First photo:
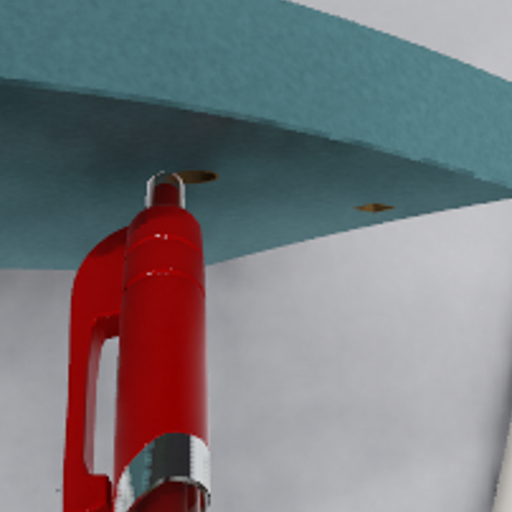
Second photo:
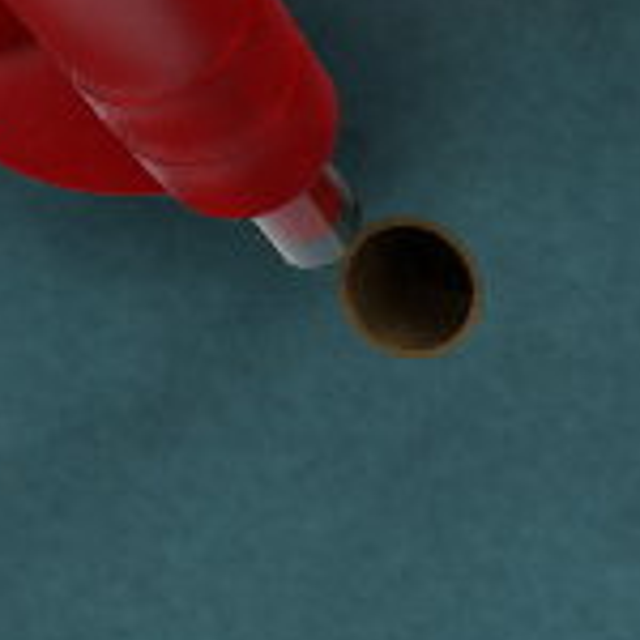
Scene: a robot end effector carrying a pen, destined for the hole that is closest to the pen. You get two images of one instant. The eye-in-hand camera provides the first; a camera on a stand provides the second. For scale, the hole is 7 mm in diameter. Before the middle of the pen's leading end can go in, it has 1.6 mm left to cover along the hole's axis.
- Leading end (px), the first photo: (165, 182)
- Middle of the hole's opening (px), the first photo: (192, 177)
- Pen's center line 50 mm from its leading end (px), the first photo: (163, 432)
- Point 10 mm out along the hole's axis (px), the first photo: (195, 240)
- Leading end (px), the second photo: (322, 231)
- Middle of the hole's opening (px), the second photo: (409, 288)
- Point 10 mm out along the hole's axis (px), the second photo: (358, 347)
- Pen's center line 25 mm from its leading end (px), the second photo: (169, 27)
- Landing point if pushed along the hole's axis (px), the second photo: (330, 223)
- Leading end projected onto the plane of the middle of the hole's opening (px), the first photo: (164, 172)
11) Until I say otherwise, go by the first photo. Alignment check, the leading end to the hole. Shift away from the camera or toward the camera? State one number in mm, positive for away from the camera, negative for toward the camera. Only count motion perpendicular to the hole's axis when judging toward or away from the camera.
4
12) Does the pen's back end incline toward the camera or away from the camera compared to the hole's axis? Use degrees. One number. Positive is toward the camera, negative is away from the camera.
41
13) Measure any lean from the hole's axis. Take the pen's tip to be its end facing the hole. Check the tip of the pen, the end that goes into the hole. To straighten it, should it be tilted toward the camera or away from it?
Toward the camera
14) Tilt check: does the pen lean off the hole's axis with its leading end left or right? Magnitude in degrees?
Right, 1 degree
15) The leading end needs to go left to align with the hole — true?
No
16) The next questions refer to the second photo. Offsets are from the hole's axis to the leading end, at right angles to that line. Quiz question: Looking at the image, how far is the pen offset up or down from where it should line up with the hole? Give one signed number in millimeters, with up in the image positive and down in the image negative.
+3 mm
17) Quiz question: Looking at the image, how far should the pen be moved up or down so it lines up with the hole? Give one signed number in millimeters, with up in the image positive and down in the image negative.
-3 mm
